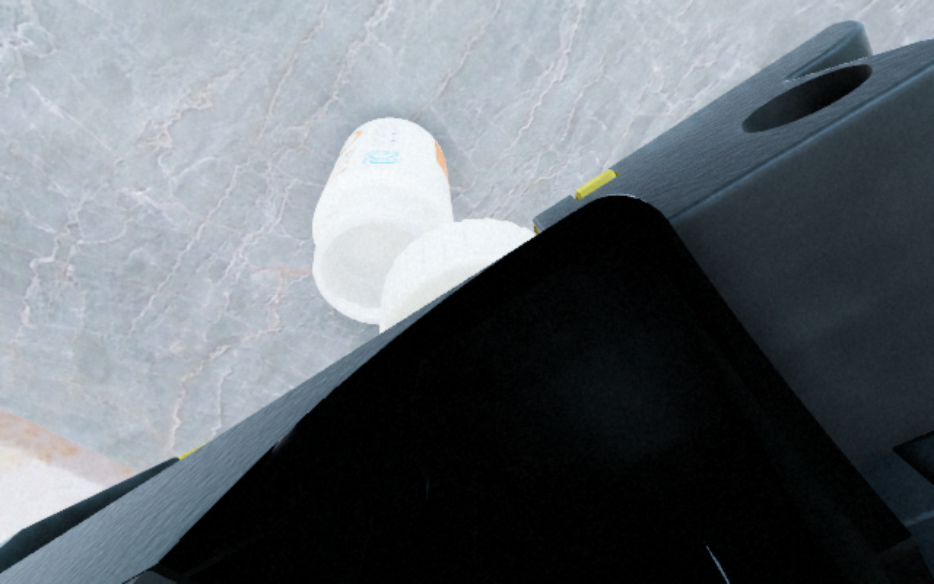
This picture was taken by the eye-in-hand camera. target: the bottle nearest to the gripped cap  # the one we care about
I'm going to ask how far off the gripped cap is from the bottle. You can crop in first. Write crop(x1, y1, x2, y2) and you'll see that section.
crop(190, 60, 660, 530)
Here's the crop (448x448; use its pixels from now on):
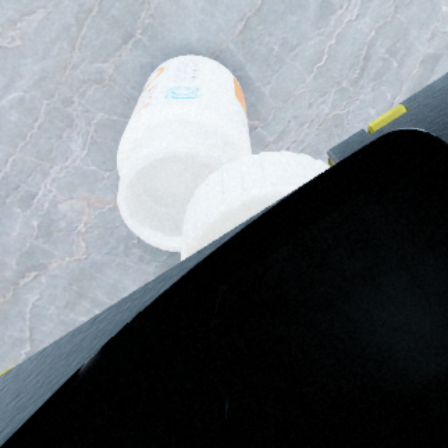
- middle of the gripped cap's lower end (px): [272, 230]
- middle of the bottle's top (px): [181, 205]
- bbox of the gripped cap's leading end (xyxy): [183, 151, 358, 292]
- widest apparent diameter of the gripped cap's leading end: 176 px
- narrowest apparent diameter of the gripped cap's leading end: 140 px
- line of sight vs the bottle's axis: 33.7°
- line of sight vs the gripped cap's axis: 37.7°
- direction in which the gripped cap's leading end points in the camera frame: [-0.10, -0.58, 0.81]
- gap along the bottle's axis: 24 mm
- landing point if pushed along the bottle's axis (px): [263, 180]

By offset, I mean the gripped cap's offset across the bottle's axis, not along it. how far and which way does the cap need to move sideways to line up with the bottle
24 mm left

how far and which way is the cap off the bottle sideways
24 mm right

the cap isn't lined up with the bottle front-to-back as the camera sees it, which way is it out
forward, toward the camera

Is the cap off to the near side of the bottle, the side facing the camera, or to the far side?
near
